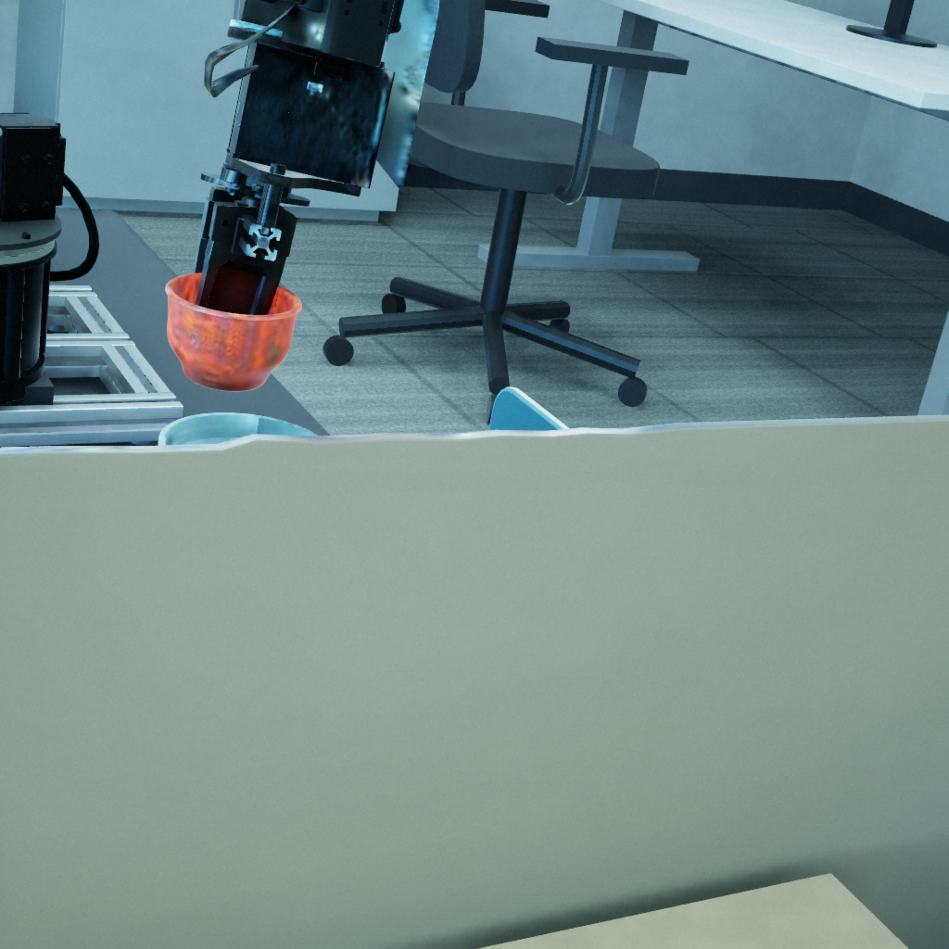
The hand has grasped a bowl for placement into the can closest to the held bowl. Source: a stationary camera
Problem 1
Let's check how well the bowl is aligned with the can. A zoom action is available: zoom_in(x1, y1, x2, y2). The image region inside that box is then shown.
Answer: zoom_in(60, 190, 410, 540)
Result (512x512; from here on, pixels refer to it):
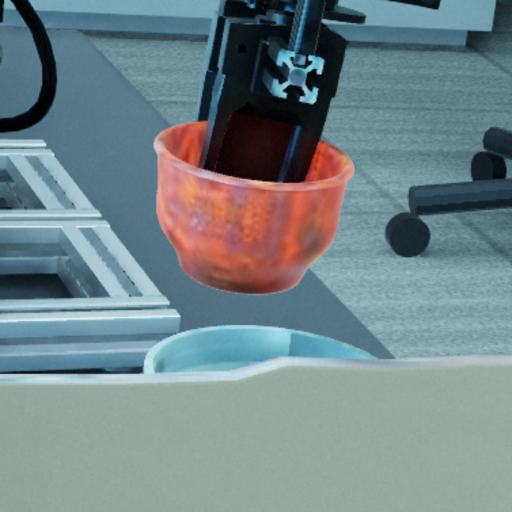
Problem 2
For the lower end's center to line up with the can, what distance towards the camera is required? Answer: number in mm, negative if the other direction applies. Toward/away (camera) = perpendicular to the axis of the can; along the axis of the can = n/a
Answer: -6.8
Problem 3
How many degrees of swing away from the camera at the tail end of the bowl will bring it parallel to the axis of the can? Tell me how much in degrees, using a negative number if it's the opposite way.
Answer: 0
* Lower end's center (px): (240, 276)
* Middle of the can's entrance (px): (274, 373)
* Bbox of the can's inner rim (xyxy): [154, 328, 393, 422]
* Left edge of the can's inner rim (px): (153, 359)
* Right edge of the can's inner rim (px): (393, 387)
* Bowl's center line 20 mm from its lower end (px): (249, 198)
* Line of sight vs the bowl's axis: 69°
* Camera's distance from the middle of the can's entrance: 57.3 cm
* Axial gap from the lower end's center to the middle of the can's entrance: 27.1 mm
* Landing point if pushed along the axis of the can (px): (228, 378)
